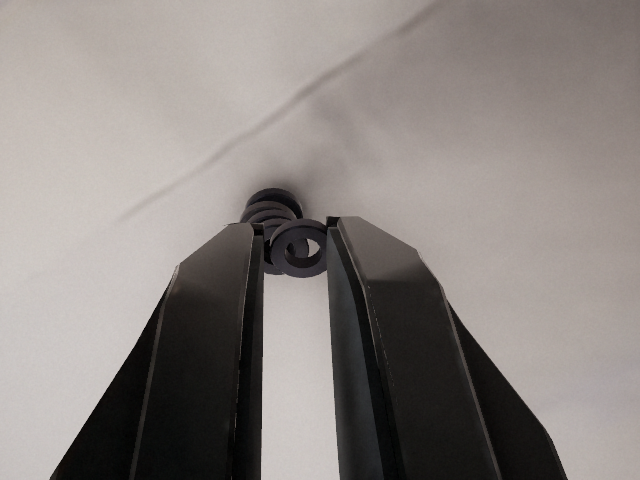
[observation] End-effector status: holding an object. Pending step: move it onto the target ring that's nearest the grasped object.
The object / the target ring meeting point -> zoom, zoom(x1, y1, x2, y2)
zoom(190, 140, 390, 340)
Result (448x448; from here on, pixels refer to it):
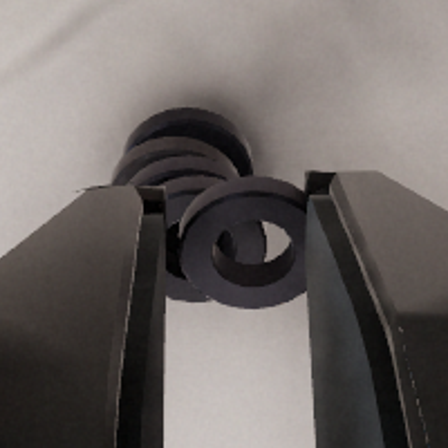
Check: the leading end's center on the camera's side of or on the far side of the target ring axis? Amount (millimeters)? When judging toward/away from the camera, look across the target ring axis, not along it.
Camera's side, 3.4 mm
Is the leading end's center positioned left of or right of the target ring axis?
Right
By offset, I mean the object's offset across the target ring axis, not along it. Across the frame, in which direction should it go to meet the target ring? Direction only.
left
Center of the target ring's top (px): [197, 249]
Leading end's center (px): [252, 233]
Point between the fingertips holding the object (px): [253, 206]
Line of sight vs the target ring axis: 36°
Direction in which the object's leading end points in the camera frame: [-0.05, -0.60, 0.80]
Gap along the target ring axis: 3.3 mm
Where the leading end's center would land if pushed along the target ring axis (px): [250, 204]
